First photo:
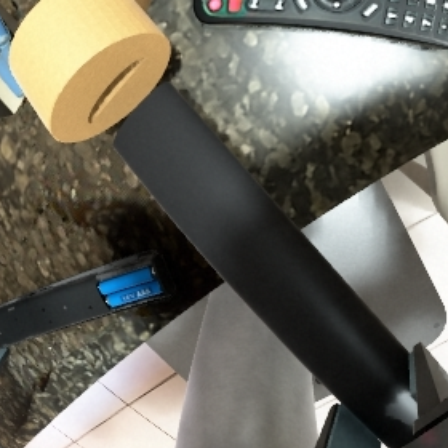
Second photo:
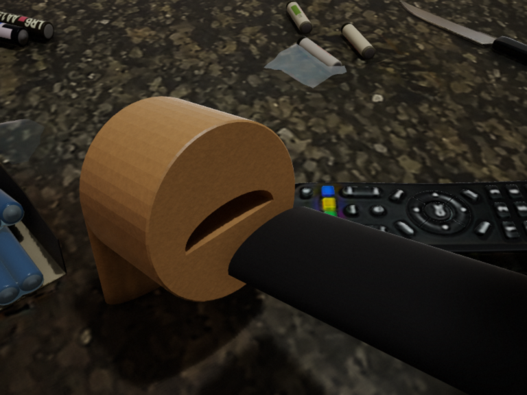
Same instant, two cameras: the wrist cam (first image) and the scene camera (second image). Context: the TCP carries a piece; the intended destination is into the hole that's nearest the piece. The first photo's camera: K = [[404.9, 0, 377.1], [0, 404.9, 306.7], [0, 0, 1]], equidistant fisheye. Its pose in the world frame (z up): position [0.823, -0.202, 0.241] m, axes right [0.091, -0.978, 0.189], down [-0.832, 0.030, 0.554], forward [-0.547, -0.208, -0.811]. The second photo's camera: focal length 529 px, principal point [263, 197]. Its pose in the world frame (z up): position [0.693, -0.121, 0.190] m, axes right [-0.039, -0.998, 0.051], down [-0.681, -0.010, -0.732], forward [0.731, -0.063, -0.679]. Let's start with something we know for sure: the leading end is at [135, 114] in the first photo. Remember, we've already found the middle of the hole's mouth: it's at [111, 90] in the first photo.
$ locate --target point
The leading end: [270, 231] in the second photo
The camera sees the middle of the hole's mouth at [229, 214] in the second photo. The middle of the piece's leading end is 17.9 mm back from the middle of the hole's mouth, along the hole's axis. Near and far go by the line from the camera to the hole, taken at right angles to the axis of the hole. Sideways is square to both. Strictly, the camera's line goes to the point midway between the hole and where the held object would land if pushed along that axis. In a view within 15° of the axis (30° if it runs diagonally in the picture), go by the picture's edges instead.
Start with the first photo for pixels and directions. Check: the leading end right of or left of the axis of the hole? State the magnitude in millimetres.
right, 1.6 mm

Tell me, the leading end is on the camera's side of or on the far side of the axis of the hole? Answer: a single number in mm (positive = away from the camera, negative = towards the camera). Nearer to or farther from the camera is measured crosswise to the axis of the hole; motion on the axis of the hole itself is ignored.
0.0

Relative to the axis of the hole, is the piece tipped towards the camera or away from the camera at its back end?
towards

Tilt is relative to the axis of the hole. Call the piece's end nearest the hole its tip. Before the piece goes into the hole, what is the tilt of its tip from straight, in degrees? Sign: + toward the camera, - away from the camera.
-5°
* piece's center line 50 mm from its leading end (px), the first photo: [203, 196]
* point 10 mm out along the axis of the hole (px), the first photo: [123, 104]
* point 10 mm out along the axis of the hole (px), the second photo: [249, 224]
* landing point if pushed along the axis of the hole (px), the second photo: [233, 213]
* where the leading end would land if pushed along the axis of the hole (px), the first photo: [114, 87]

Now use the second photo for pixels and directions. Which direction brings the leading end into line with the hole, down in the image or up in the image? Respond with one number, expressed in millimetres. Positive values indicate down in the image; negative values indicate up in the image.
+0.7

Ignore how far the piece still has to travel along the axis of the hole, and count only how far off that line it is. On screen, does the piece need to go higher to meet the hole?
No

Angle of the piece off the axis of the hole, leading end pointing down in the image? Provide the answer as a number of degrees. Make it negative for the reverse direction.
+5

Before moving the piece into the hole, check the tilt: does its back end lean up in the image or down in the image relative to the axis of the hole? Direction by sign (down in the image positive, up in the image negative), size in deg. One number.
-5
